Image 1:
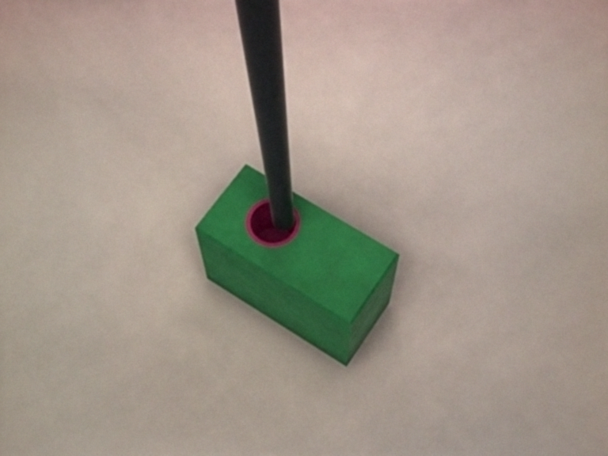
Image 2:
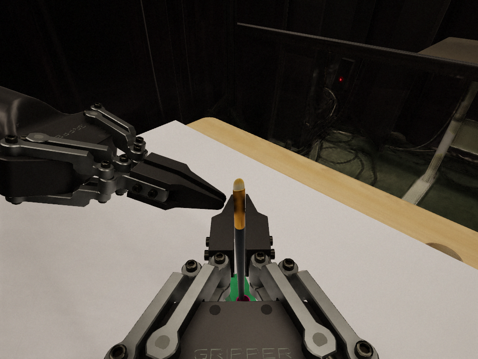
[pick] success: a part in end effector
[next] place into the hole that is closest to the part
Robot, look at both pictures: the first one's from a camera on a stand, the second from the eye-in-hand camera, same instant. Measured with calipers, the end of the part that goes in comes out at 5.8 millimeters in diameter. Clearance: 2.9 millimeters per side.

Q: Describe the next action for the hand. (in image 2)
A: Swing the part's top 5° to the far side, pivoting on its bottom. Move the part 2.4 mm to the near side. Then guide it straight in.
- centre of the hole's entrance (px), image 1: (273, 222)
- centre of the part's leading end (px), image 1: (283, 223)
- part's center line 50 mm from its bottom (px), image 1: (268, 98)
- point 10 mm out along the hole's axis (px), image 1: (271, 203)
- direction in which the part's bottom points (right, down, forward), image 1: [0.04, 0.51, 0.86]
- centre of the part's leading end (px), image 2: (241, 298)
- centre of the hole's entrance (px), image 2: (243, 301)
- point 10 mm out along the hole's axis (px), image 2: (243, 295)
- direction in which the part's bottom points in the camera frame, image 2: [0.02, 0.74, 0.67]
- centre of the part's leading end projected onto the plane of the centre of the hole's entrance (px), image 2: (241, 298)
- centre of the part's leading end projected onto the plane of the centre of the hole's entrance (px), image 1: (284, 225)
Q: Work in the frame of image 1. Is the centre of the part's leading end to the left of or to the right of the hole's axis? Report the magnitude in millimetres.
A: right, 2.7 mm
